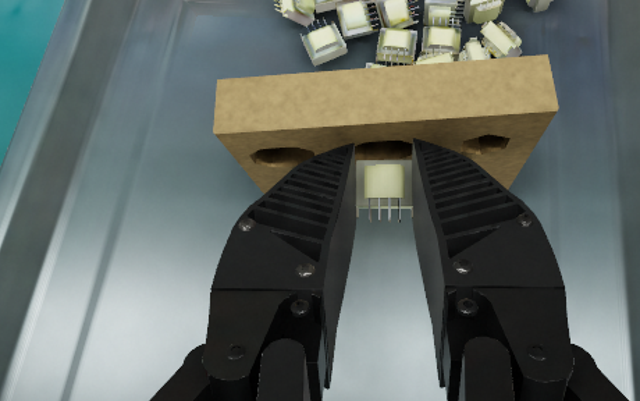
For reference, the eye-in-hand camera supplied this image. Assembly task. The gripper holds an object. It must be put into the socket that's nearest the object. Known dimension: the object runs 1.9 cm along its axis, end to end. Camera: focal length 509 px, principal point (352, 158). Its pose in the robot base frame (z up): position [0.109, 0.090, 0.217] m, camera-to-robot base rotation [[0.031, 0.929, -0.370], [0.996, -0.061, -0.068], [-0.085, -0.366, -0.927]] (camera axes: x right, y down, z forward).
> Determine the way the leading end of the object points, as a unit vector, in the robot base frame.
[-0.98, 0.05, 0.17]
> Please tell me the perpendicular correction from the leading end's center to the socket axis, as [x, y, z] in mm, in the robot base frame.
[0.0, -0.4, 0.2]
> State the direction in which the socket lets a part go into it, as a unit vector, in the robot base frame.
[-1.00, 0.00, 0.00]
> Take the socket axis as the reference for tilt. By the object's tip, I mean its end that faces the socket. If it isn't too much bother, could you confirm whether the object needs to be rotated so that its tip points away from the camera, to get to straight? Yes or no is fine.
Yes
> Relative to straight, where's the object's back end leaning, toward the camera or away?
It's leaning away from the camera.
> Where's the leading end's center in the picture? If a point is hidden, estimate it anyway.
(384, 161)
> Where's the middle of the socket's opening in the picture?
(382, 151)
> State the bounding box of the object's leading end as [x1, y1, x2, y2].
[355, 159, 412, 164]
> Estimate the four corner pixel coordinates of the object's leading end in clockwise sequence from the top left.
(355, 159), (412, 159), (412, 163), (357, 164)
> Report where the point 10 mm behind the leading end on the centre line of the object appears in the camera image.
(384, 193)
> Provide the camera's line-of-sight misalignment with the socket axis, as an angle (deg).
68
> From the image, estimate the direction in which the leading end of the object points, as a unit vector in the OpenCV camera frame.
[0.01, -0.98, 0.21]
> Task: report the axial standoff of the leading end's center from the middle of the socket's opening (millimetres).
3.5
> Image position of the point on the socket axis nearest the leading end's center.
(383, 161)
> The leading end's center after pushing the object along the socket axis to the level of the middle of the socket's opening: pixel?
(383, 151)
